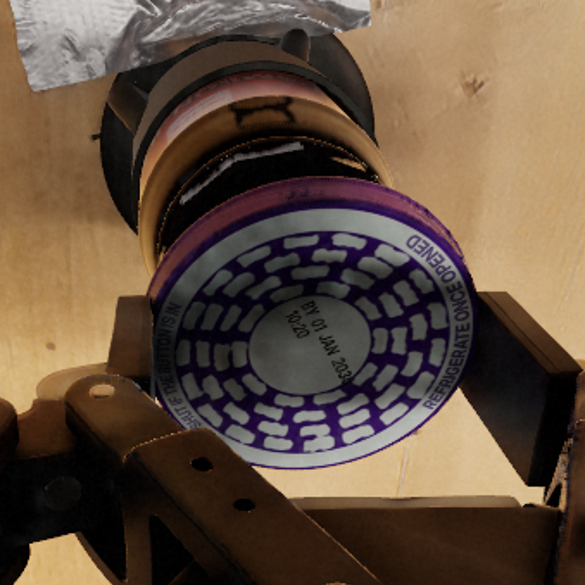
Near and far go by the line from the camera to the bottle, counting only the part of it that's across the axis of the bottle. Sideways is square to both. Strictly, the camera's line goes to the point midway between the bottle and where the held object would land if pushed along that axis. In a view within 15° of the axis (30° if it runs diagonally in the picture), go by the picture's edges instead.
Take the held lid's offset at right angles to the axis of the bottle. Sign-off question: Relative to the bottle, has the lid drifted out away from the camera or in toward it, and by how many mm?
In toward the camera, 1.5 mm
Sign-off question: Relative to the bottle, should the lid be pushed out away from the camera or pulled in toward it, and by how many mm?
Out away from the camera, 1.5 mm
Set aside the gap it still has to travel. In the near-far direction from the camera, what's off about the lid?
It's too near the camera.
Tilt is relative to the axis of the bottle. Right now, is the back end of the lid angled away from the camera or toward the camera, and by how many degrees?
Away from the camera, 9 degrees
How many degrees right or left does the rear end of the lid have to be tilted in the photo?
3° right.
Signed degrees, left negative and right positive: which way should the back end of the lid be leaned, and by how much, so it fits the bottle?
+3°
